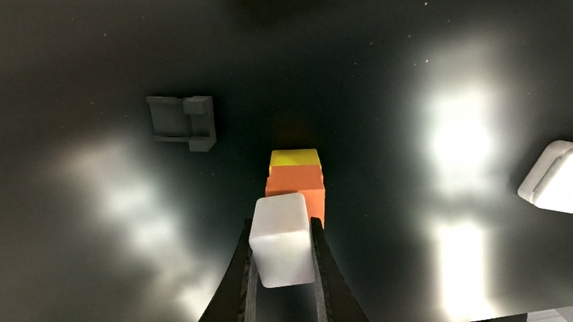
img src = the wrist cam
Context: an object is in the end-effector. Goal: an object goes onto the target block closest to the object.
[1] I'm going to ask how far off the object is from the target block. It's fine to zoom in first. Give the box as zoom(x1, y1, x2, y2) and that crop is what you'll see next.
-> zoom(230, 140, 390, 300)
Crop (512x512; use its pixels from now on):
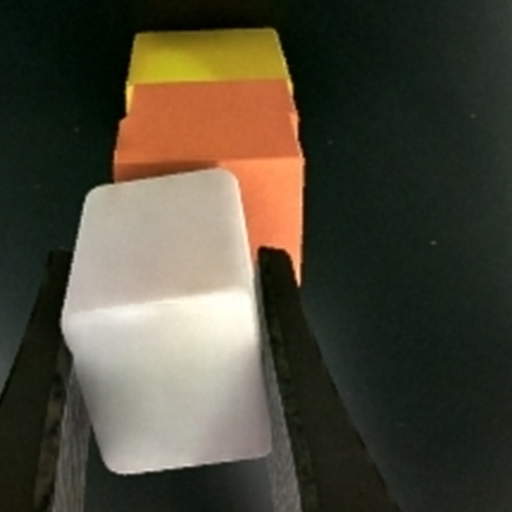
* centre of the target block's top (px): (210, 243)
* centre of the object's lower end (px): (174, 250)
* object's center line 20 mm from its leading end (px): (174, 333)
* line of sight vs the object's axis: 38°
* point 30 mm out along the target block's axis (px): (215, 372)
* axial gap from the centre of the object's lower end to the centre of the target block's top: 2.4 mm
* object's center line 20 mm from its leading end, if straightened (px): (172, 332)
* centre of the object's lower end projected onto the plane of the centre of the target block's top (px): (175, 242)
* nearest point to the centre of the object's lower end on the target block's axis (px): (210, 251)
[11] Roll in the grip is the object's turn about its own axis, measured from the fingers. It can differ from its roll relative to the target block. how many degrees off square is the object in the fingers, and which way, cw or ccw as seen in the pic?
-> 9° ccw
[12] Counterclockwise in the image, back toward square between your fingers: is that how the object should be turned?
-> No
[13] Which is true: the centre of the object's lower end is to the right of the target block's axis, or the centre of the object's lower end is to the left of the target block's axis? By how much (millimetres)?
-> 6.4 mm left
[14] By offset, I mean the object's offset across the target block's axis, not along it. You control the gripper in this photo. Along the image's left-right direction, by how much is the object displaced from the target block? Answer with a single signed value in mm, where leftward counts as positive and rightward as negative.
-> +6.4 mm
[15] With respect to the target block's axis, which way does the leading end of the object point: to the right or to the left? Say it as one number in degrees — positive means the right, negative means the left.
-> -1
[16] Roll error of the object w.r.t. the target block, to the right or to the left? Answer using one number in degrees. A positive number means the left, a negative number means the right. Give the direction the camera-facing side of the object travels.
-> 8
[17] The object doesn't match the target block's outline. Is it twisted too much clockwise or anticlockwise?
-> anticlockwise
